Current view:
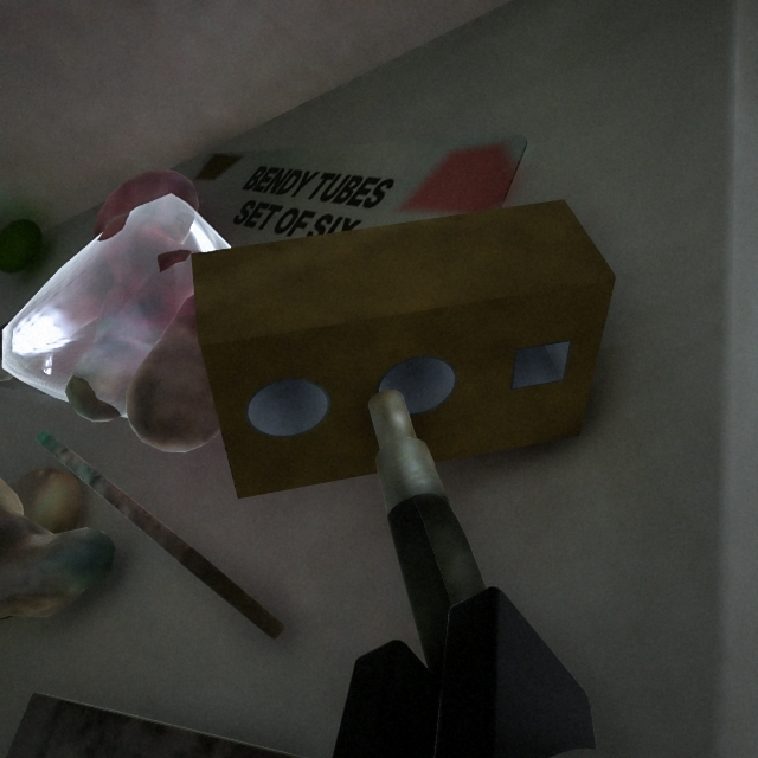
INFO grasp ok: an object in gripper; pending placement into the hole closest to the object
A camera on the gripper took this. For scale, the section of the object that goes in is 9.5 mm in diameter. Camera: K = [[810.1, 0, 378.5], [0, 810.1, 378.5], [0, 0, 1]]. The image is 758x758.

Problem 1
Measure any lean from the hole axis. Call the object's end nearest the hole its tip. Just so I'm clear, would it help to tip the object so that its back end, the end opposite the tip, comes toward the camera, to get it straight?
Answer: Yes
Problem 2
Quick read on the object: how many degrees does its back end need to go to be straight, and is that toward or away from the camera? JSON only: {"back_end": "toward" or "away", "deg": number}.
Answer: {"back_end": "toward", "deg": 4.0}
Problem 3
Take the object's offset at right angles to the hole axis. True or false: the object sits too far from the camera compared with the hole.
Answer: False
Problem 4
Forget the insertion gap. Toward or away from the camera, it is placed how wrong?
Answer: Too much toward the camera
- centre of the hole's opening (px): (416, 386)
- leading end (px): (385, 400)
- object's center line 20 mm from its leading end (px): (416, 498)
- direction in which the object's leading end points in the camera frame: [-0.23, -0.73, 0.64]
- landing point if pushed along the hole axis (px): (379, 382)
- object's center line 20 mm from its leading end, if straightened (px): (413, 494)
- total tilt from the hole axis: 4.1°
